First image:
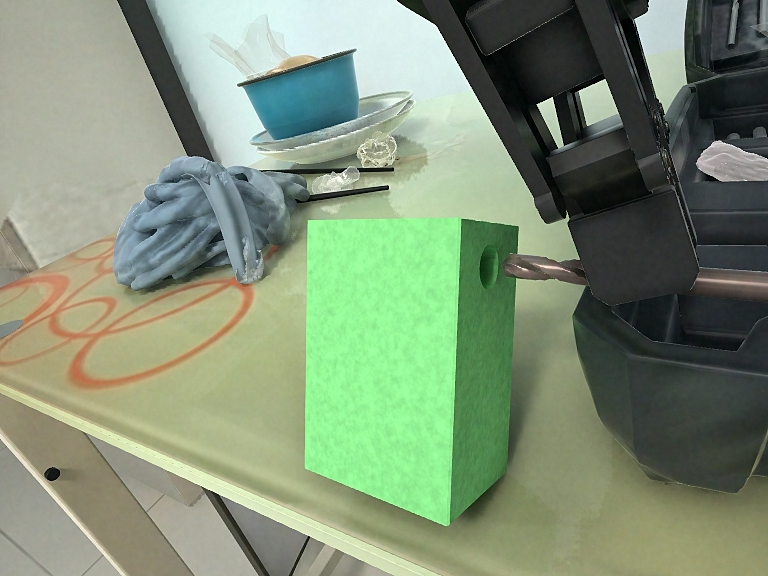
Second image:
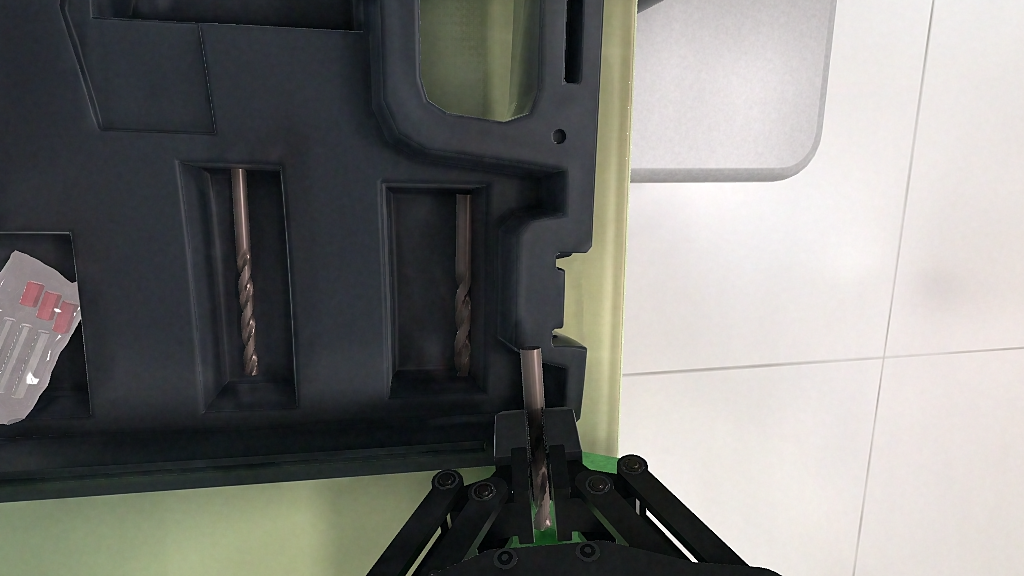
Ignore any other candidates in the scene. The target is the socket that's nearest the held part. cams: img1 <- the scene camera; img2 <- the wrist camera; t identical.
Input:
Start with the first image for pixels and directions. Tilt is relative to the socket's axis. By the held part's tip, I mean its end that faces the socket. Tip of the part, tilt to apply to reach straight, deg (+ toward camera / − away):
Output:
-7.3°

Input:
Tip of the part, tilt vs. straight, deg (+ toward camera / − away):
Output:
7.3°

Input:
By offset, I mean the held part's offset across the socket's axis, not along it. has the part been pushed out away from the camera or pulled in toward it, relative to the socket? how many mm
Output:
pushed out away from the camera, 0.6 mm

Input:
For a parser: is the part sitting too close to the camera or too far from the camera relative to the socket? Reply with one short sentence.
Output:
It is too far from the camera.

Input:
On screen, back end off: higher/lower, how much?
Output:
Lower, 2.3°

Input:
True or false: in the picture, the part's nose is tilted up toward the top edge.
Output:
True
